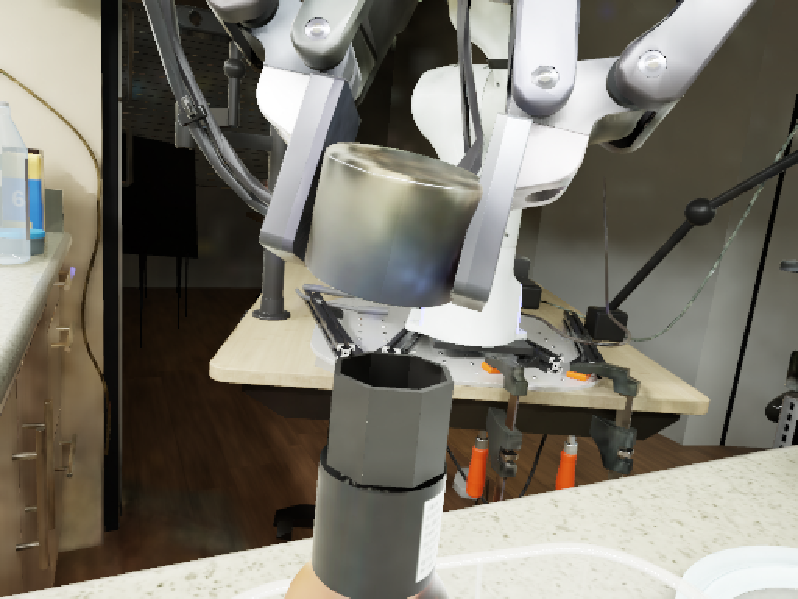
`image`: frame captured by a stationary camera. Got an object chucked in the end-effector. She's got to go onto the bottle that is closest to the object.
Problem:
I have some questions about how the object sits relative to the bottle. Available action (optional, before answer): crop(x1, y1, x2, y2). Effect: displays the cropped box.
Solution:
crop(170, 30, 580, 440)
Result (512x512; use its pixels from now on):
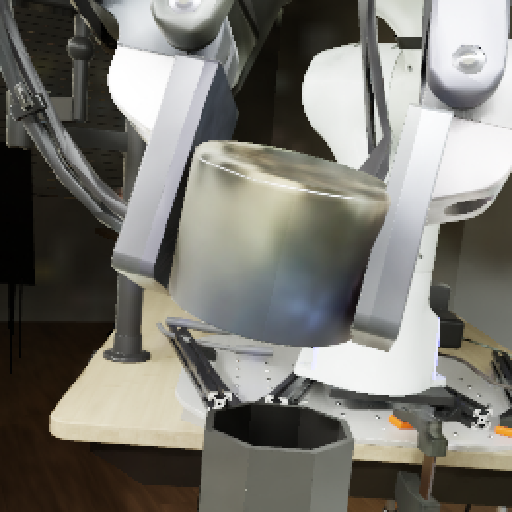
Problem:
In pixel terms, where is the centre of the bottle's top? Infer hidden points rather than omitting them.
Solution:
[278, 424]
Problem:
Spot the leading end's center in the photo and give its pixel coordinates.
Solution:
[265, 307]
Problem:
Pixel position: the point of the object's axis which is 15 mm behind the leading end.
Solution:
[282, 224]
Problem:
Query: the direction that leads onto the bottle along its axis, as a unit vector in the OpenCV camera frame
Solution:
[-0.09, 0.98, 0.20]
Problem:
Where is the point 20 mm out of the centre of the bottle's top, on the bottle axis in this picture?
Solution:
[289, 316]
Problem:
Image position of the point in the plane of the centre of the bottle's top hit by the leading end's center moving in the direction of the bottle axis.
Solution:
[254, 424]
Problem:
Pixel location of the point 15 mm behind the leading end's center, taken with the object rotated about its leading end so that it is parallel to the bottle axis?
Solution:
[273, 220]
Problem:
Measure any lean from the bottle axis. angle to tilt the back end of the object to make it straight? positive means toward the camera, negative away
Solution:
-11.1°
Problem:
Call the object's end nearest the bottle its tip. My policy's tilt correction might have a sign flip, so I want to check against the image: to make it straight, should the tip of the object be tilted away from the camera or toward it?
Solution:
The tip should be tilted toward the camera.
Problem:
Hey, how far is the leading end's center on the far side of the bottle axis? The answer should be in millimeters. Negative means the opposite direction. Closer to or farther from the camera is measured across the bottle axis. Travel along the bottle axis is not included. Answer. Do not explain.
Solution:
-1.2
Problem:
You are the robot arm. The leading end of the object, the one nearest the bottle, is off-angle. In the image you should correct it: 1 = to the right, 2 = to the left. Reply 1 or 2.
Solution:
1
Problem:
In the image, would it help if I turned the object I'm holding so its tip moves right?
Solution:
Yes
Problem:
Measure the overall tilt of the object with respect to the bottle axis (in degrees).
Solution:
12.9°
